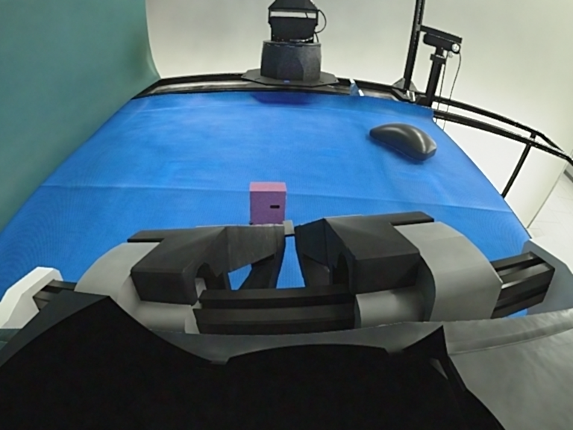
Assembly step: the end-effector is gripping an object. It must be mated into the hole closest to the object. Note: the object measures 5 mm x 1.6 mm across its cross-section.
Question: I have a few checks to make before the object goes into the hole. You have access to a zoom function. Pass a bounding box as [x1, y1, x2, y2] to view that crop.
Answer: [230, 170, 330, 270]
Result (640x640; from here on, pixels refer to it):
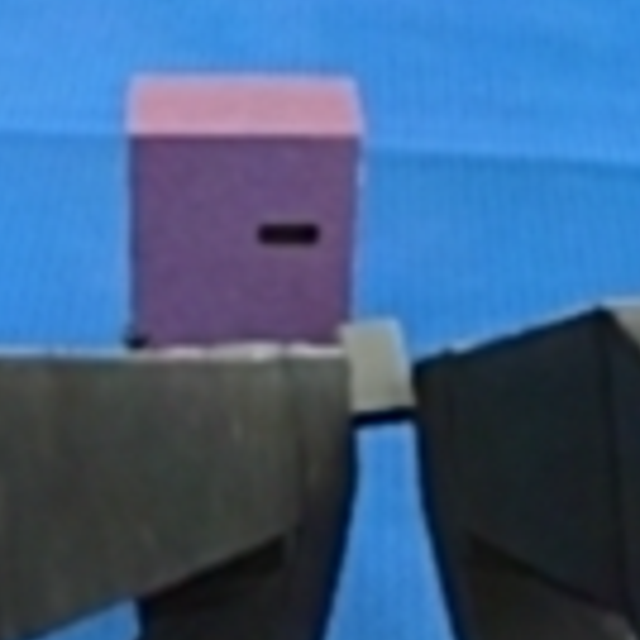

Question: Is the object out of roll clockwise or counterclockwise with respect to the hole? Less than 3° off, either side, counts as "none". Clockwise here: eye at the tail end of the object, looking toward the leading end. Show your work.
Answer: Across its leading end, its midline runs from (336, 334) to (397, 327)
Matched to the hole, that would run from (336, 330) to (397, 330)
So it's rolled about 8° counterclockwise
Answer: counterclockwise

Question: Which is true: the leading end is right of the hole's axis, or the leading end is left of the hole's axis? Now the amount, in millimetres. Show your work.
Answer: Leading end at (366, 330), hole at (288, 234)
Gap along the axis ≈ 23.8 mm
Pushed straight in, it lands at (344, 200)
Its miss has a component of 60.5 px right
Scale that way ≈ 10.56 px/mm
Offset = 60.5 / 10.56 = 5.7 mm
Answer: right, 5.7 mm

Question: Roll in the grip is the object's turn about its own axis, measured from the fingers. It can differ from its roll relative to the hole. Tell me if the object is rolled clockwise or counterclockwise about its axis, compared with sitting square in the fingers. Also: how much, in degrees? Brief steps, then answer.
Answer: Across its leading end, its midline runs from (336, 334) to (397, 327)
Square in the fingers, that would run from (336, 334) to (397, 327)
So it's rolled about 0°
Answer: 0°

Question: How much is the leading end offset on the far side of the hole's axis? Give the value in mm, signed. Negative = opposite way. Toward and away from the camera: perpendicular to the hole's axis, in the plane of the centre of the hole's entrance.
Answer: -2.9

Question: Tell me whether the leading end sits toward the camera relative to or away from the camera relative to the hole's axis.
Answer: toward

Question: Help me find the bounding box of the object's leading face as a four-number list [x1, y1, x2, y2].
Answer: [336, 319, 397, 341]

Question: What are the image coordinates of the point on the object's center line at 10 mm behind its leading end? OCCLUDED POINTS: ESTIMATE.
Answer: (379, 395)

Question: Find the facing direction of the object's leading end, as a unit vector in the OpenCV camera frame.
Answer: [-0.09, -0.47, 0.87]

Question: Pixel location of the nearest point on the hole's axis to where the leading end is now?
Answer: (301, 369)

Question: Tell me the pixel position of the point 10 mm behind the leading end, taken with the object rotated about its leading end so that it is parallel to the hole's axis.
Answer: (378, 398)
